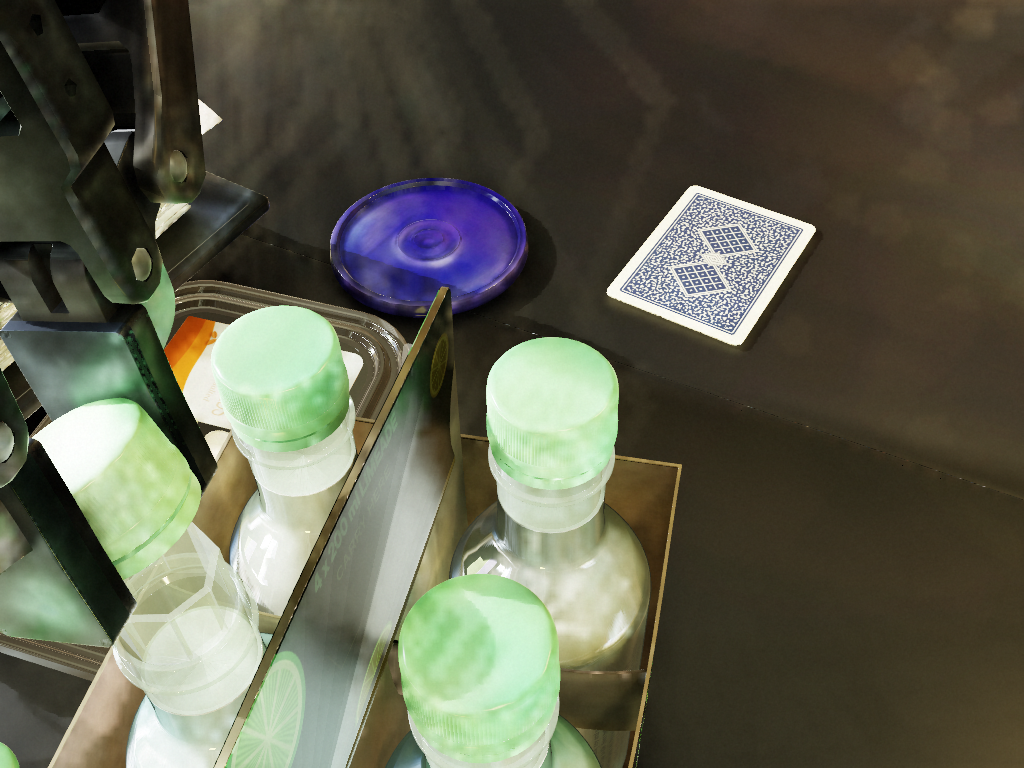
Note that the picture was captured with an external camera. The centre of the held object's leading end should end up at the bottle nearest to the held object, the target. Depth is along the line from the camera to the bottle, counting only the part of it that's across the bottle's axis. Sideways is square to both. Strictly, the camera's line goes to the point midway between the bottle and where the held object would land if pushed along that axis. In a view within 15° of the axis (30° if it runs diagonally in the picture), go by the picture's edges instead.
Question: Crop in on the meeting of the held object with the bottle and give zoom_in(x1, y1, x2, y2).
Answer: zoom_in(0, 390, 250, 640)
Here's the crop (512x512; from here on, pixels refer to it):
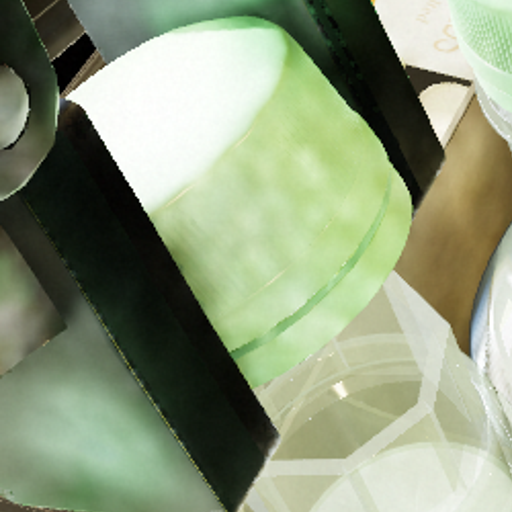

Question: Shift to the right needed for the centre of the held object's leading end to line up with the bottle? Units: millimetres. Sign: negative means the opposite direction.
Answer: 0.5

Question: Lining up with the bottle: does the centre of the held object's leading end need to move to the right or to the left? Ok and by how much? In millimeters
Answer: 0.5 mm right
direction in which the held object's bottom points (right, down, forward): [0.36, 0.73, 0.58]

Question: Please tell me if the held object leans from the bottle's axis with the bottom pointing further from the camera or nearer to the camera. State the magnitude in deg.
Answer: 19° nearer

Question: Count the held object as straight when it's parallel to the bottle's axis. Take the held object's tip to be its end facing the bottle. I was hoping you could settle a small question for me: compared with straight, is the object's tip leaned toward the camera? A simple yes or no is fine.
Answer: Yes

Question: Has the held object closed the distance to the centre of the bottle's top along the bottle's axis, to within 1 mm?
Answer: no

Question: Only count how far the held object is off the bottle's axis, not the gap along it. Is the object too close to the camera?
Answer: No.

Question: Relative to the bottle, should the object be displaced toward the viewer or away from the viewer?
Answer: Toward the viewer
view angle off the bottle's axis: 37°

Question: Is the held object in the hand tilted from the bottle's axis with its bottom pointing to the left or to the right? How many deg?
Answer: 12° right
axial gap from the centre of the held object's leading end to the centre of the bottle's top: 10.4 mm
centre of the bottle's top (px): (324, 370)
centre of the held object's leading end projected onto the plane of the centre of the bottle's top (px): (307, 351)
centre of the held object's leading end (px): (271, 280)
